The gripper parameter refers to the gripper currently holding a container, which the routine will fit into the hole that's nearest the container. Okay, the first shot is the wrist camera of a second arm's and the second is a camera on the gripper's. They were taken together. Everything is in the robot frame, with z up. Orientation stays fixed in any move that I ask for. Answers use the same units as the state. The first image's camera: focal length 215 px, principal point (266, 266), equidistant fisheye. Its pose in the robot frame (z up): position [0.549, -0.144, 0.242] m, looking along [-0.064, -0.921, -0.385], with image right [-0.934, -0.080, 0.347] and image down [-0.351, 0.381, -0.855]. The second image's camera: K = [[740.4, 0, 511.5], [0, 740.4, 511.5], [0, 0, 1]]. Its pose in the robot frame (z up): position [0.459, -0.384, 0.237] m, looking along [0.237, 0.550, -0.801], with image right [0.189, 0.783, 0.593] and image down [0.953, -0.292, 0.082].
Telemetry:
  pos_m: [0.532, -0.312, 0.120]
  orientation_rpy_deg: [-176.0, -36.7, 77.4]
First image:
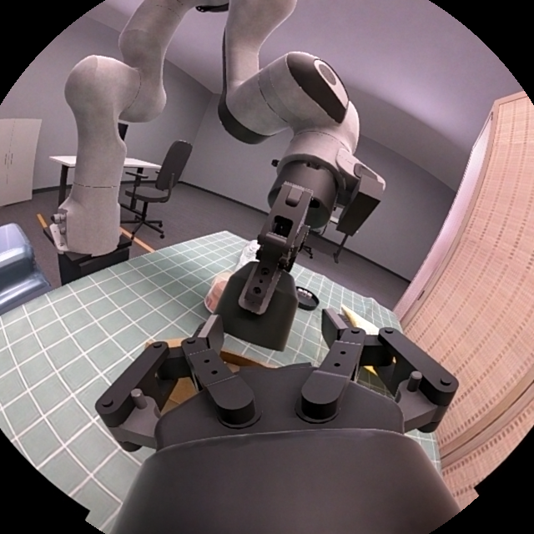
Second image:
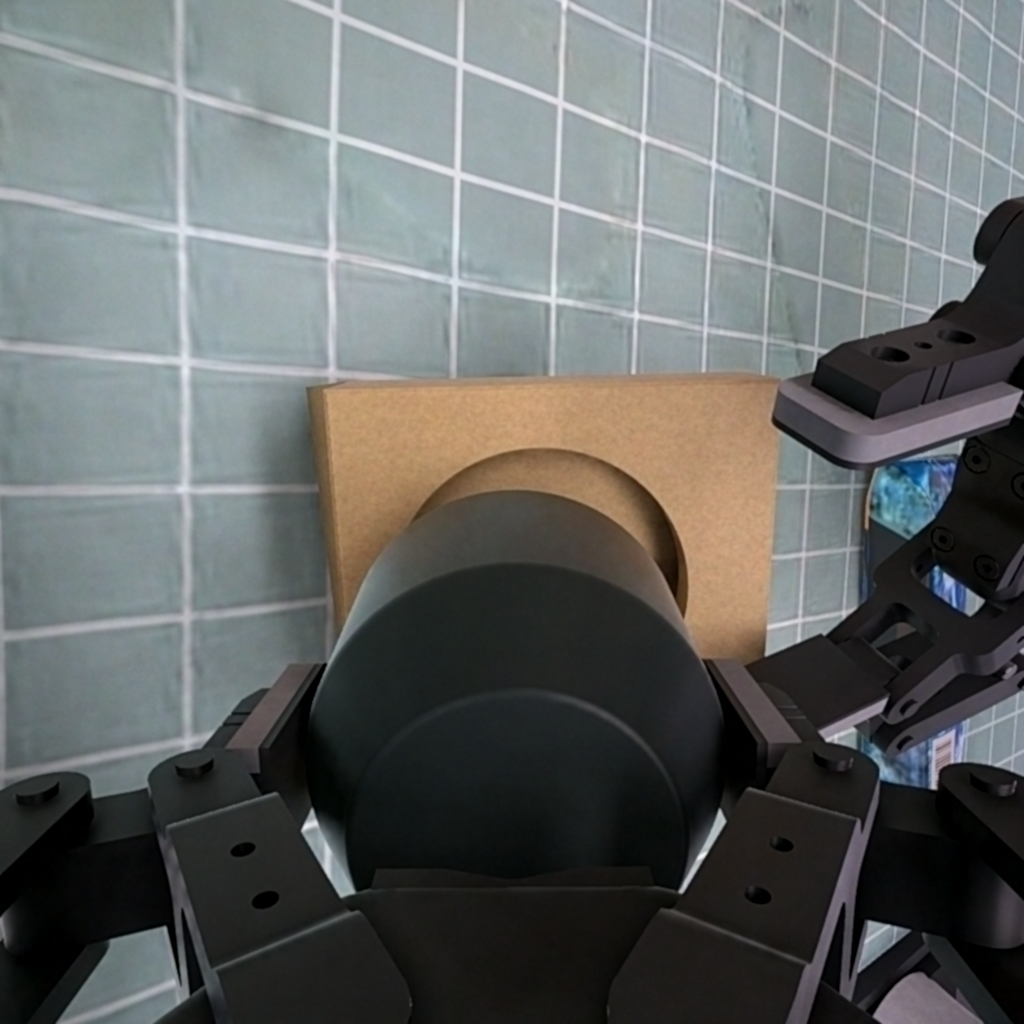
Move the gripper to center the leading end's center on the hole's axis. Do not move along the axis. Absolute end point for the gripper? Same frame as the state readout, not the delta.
[0.529, -0.306, 0.125]
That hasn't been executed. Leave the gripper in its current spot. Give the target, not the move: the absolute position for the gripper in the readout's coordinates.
[0.532, -0.312, 0.120]
